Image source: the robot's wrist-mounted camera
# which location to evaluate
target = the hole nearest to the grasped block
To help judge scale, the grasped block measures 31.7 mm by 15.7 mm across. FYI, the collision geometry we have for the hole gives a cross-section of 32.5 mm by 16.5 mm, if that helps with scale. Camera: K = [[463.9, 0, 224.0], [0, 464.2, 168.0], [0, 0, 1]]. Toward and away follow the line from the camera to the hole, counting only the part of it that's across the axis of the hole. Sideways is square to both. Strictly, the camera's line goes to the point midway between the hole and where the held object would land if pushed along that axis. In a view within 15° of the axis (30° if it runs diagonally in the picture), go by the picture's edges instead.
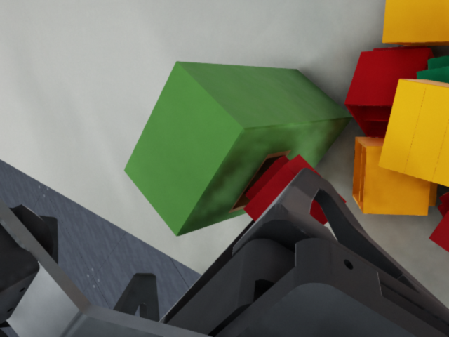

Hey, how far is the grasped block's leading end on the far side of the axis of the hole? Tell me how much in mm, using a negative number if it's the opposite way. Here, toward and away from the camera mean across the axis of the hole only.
-10.9

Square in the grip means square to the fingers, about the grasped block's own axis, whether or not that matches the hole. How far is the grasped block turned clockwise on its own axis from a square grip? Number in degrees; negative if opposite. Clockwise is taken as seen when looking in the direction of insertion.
-4

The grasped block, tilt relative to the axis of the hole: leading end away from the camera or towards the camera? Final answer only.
Towards

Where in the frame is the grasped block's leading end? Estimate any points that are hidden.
(263, 174)

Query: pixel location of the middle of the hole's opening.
(259, 182)

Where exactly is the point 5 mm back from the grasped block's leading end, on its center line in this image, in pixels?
(271, 182)

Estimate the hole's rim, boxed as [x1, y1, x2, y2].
[232, 154, 286, 209]

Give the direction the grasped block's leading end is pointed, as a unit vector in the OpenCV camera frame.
[-0.68, -0.71, 0.17]

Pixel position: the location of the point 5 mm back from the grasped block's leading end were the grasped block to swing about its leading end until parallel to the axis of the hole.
(271, 182)

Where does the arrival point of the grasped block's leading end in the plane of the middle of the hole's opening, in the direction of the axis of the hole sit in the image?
(259, 170)
